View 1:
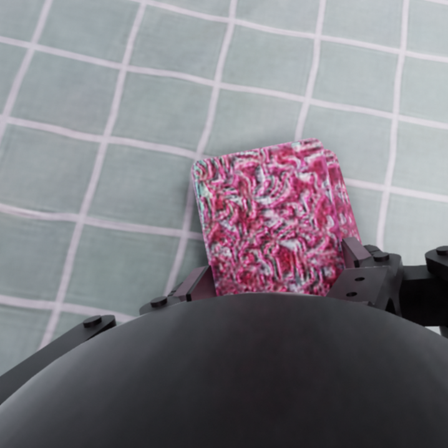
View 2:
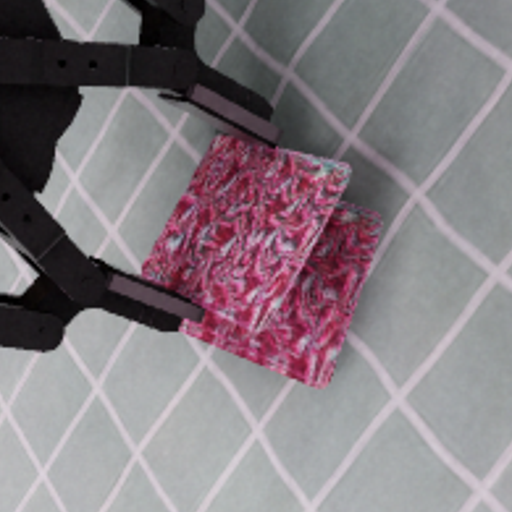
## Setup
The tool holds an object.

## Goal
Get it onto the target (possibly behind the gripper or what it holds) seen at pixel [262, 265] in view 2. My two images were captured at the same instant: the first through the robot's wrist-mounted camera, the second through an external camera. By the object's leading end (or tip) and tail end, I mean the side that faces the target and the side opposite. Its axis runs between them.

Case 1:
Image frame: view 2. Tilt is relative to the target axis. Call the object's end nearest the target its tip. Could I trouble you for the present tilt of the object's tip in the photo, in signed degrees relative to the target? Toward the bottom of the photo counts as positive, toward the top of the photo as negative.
+16°
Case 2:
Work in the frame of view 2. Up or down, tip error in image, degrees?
Down 16°
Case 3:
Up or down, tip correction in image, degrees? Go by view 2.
Up 16°
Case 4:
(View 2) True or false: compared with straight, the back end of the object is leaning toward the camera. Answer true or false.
false
